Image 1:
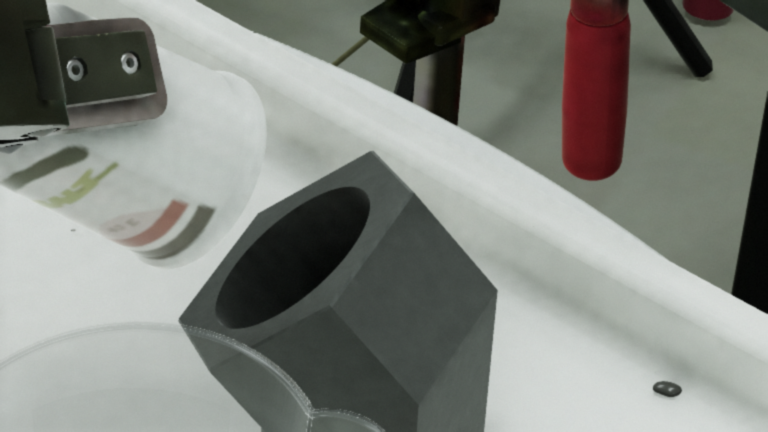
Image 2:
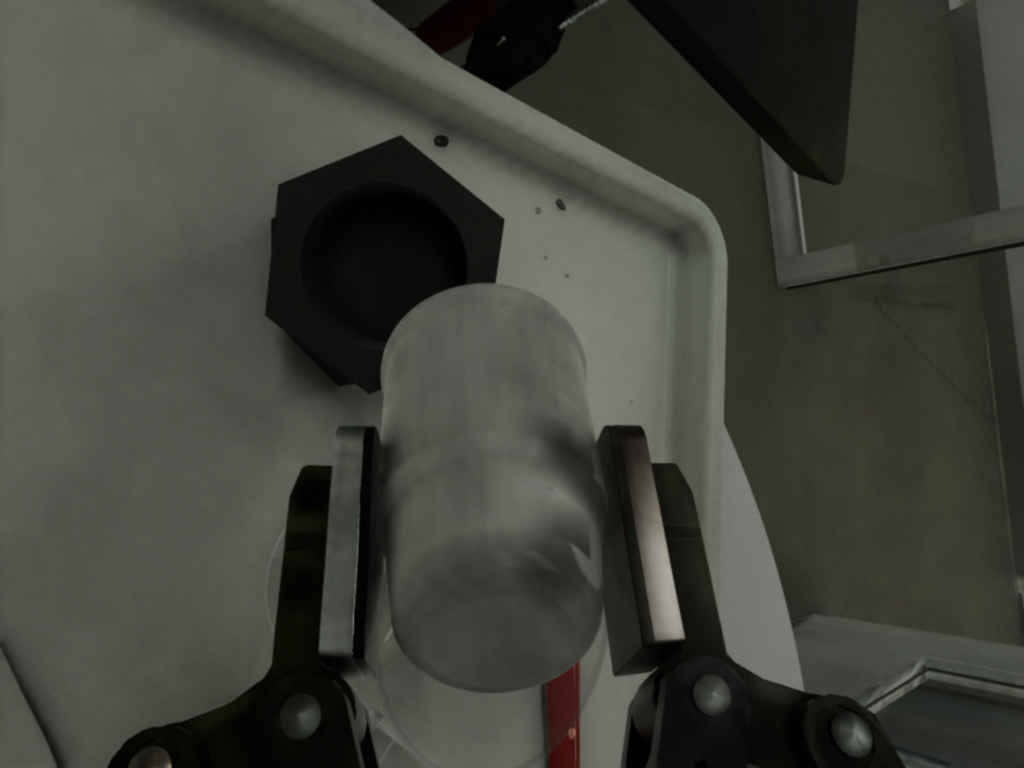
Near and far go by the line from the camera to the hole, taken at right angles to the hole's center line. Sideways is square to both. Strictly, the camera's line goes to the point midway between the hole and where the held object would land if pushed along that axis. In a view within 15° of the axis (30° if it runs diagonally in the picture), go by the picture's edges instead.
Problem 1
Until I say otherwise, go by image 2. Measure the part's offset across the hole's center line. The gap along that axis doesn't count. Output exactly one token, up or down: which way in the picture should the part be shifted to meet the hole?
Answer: up
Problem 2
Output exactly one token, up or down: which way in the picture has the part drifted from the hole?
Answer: down
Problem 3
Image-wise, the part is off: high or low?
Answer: Low
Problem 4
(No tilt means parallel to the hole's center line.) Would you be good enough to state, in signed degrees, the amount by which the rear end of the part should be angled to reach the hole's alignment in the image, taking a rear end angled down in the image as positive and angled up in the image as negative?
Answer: -24.7°
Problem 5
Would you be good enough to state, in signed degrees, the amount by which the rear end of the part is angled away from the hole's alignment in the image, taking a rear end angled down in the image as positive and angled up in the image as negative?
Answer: +24.7°
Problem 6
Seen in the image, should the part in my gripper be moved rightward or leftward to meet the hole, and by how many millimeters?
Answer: Leftward, 27.0 mm
